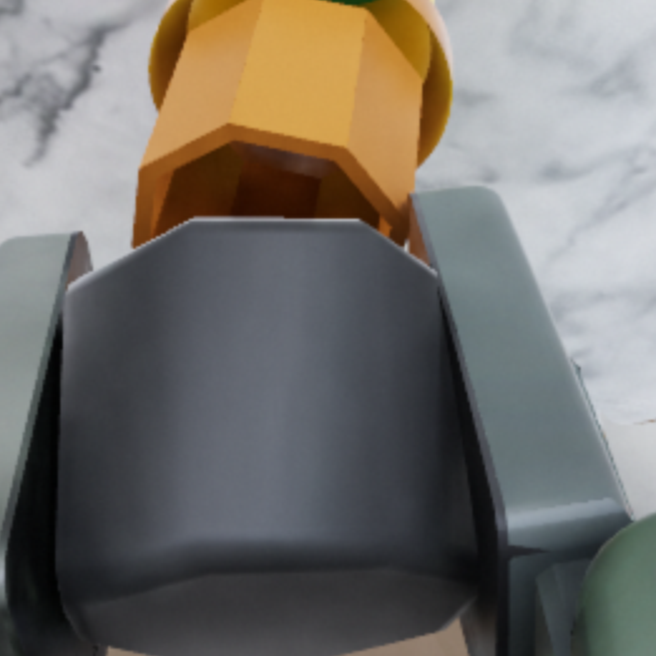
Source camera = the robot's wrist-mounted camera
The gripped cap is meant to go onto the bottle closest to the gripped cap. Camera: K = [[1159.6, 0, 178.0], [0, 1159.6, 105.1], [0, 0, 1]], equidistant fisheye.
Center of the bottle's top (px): [266, 237]
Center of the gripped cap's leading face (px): [256, 311]
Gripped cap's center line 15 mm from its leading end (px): [269, 523]
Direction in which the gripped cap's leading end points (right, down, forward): [-0.02, -0.77, 0.64]
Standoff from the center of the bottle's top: 10.3 mm
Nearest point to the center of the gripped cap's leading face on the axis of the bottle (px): [243, 339]
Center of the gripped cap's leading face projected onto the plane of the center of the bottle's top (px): [279, 210]

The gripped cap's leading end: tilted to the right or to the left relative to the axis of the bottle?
Left

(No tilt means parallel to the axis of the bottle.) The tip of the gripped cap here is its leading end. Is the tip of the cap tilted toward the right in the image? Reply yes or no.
no

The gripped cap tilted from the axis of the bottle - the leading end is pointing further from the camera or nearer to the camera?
Nearer

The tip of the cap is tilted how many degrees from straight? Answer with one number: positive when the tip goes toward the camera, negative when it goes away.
+11.4°

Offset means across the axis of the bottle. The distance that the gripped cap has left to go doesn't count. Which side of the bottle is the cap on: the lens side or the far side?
the lens side

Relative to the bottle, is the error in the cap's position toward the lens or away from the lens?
Toward the lens

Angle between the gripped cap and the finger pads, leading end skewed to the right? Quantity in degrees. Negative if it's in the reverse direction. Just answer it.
+0.5
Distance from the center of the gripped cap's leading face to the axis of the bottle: 3.1 mm
